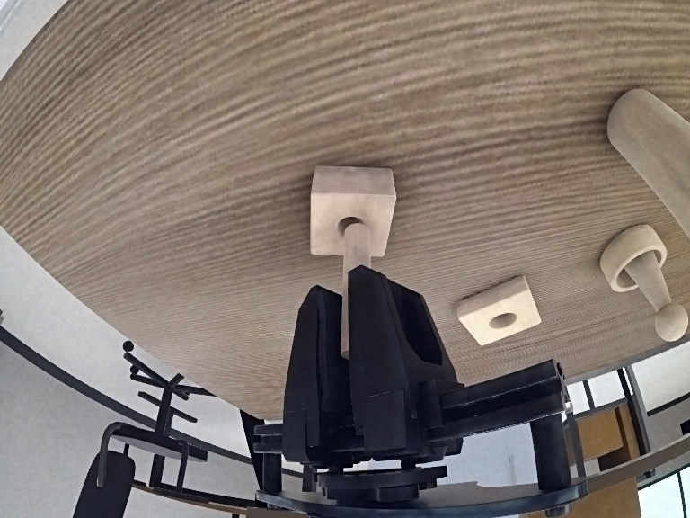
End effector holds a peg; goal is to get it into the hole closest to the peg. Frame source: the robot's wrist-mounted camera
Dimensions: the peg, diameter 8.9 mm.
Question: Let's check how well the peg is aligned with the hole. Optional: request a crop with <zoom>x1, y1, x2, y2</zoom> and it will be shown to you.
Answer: <zoom>310, 180, 410, 280</zoom>
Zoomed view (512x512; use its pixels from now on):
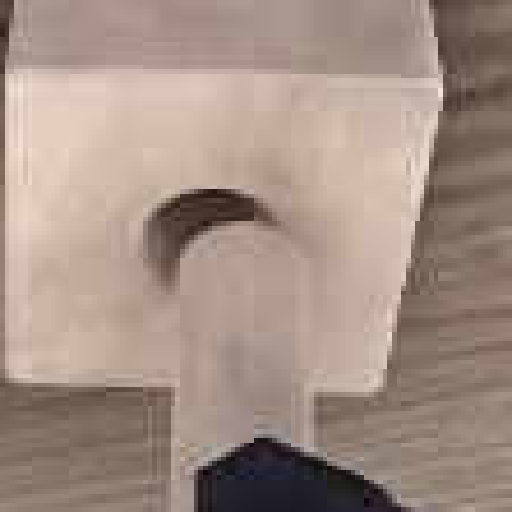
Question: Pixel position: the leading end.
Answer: (243, 260)
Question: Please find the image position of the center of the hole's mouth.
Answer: (212, 246)
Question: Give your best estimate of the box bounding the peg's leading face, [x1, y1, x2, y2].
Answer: [178, 216, 308, 303]
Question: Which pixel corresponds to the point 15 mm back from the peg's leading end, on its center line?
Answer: (242, 436)
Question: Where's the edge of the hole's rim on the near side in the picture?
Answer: (211, 193)
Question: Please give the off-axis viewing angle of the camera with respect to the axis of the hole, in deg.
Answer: 43°
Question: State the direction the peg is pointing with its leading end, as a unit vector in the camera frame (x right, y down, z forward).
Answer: [0.03, -0.79, 0.61]
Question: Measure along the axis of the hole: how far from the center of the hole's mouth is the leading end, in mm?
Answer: 2 mm
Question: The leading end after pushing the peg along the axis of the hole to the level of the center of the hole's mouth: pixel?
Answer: (243, 245)
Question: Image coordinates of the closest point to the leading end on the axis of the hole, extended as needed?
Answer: (212, 262)
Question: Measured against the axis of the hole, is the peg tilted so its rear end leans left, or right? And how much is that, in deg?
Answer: Left, 1°
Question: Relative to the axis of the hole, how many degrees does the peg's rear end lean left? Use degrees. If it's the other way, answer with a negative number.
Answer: 1
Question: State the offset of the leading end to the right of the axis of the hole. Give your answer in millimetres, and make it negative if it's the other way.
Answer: 2
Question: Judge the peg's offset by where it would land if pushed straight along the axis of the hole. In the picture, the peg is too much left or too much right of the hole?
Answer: Too much right
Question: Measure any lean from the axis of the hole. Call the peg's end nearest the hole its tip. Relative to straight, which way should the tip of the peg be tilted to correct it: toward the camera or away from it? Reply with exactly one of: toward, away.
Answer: away
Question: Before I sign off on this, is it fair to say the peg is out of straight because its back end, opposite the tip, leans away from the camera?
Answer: Yes
